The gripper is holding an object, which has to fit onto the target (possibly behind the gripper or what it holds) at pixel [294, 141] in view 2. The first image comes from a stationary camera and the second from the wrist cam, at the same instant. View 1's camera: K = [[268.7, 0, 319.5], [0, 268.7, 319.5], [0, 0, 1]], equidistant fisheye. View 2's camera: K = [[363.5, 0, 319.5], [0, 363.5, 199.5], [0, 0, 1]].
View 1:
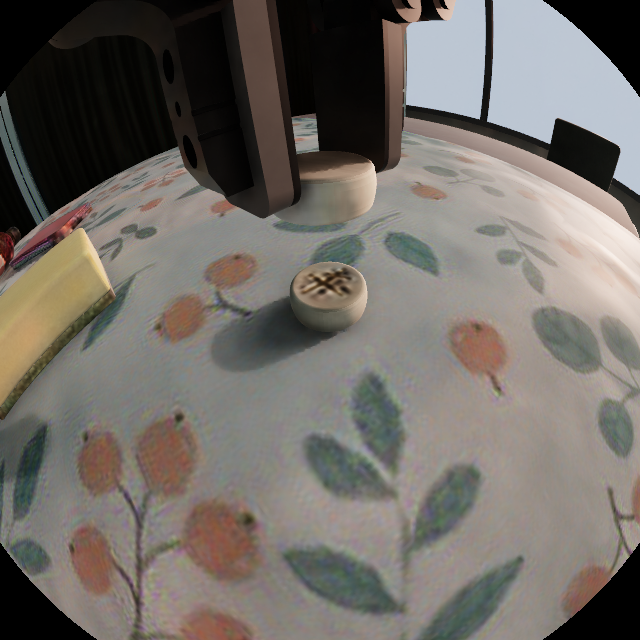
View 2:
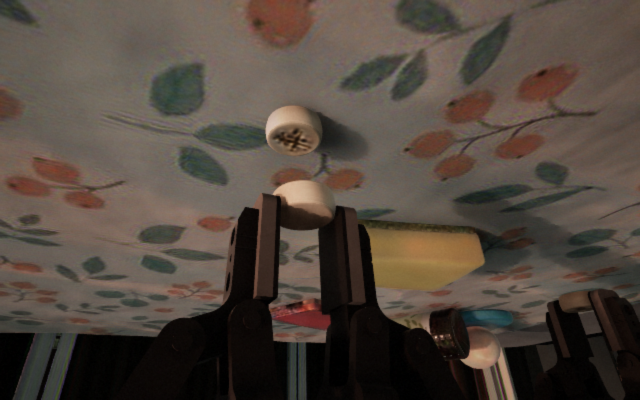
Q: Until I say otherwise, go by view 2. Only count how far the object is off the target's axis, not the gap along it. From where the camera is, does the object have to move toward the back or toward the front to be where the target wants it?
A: back
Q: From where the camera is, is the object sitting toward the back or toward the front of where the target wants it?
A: front
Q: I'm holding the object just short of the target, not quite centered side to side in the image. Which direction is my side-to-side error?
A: Rightward.
